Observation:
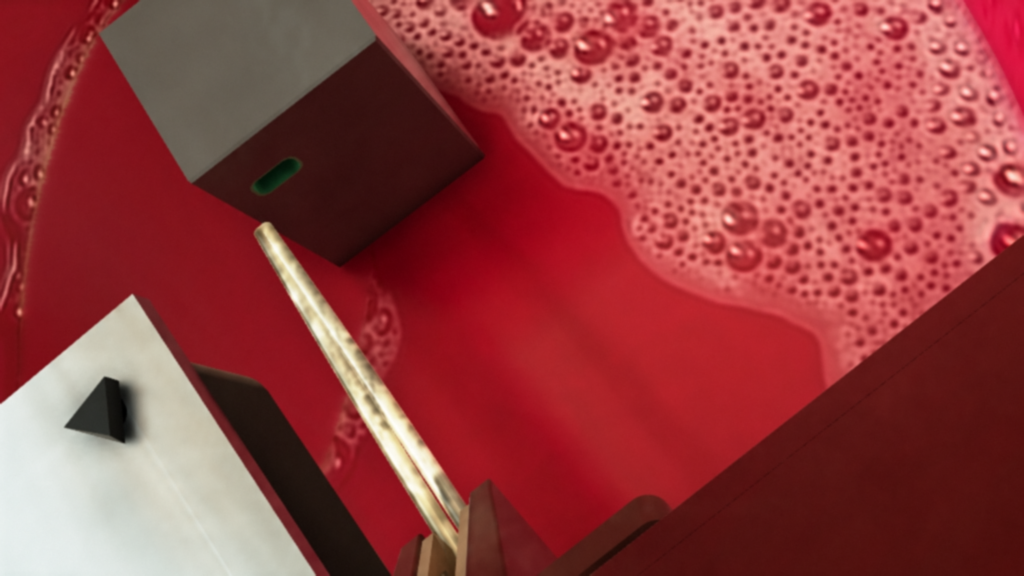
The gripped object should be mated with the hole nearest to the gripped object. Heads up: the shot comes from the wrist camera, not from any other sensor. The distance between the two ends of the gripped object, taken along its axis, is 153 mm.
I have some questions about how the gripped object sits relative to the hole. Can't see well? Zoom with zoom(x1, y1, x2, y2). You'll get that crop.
zoom(100, 90, 370, 360)
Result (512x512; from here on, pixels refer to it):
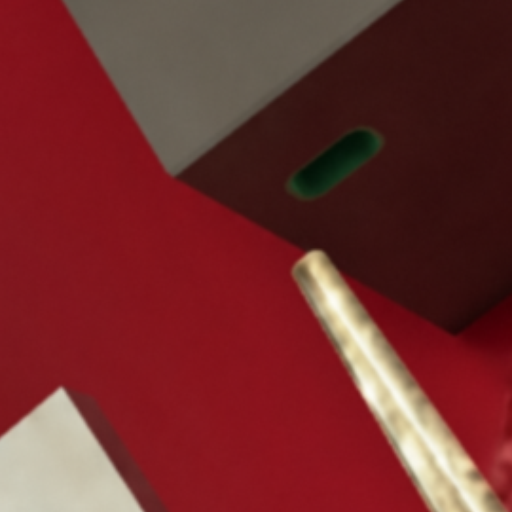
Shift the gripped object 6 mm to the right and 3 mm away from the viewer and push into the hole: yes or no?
No. Tilt the gripped object's tail end 7° away from the viewer, pivoting on its leading end. Then make that move, and slide it straight in.
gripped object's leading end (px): (305, 259)
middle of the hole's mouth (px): (335, 163)
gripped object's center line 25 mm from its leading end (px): (452, 485)
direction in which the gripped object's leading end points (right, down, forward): [-0.54, -0.72, 0.43]
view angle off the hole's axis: 61°
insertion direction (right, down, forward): [-0.54, -0.78, 0.32]
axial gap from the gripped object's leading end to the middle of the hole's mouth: 8 mm
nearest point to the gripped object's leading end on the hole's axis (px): (380, 234)
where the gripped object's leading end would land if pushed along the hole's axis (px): (260, 187)
